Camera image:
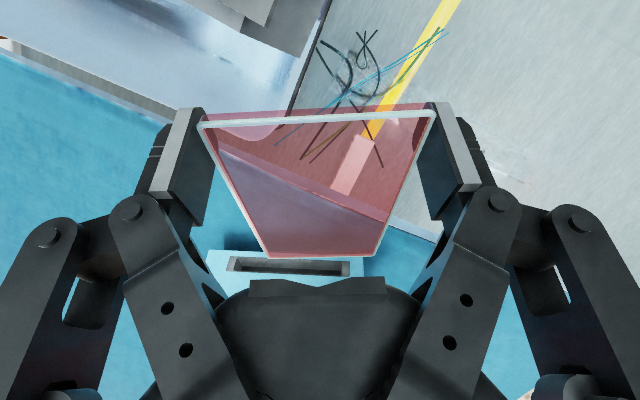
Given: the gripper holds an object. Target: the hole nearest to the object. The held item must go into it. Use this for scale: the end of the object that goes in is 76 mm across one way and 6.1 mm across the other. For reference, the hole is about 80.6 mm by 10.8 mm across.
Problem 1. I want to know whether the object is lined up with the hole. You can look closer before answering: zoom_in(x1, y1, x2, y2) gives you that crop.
zoom_in(160, 30, 490, 360)
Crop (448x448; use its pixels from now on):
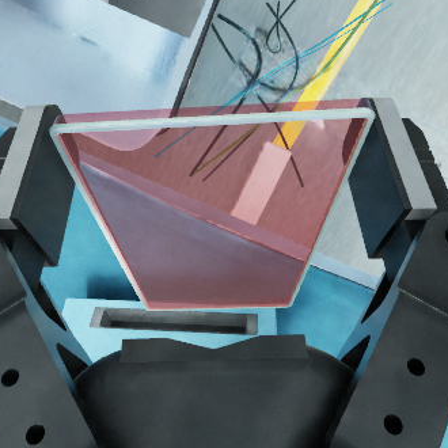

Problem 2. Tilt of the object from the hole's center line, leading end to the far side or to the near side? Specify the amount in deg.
2.9 deg to the far side

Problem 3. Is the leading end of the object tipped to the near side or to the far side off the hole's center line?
far side

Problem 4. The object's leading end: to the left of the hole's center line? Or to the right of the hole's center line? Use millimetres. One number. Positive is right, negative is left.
24.8

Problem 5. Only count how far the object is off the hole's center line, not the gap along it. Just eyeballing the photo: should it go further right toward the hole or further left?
It should go further left.

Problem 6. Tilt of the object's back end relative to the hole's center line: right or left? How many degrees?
1.5 deg left
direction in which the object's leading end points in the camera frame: [0.02, 0.55, 0.84]

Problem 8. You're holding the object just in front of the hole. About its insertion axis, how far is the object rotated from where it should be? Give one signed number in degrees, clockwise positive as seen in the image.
-3.9°
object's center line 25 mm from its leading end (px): [218, 284]
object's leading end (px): [219, 304]
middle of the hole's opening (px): [174, 320]
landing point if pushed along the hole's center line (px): [219, 315]
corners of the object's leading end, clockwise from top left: [148, 301], [289, 297], [290, 308], [147, 312]
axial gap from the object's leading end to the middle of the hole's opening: 13.9 mm
